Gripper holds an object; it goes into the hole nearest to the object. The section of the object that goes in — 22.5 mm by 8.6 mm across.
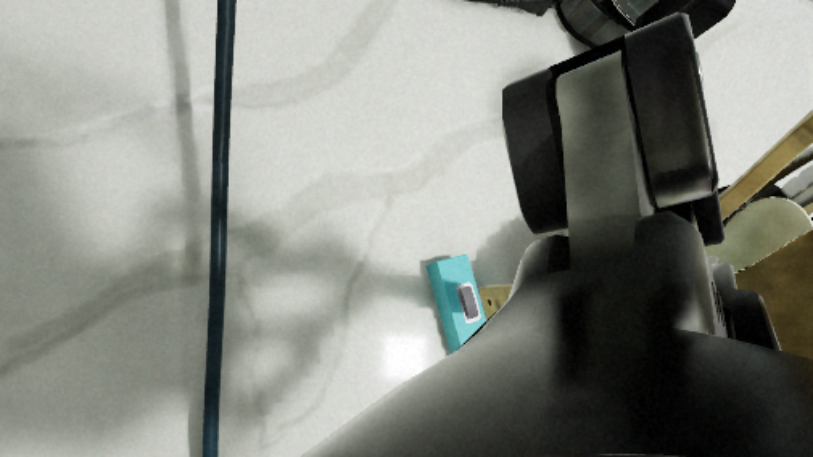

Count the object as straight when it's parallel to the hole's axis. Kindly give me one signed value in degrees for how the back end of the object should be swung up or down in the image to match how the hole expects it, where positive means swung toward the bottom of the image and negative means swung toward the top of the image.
-3°
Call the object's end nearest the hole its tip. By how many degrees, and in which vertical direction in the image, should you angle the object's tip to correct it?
3° down
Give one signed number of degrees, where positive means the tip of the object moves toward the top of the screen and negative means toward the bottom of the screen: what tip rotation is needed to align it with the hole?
-3
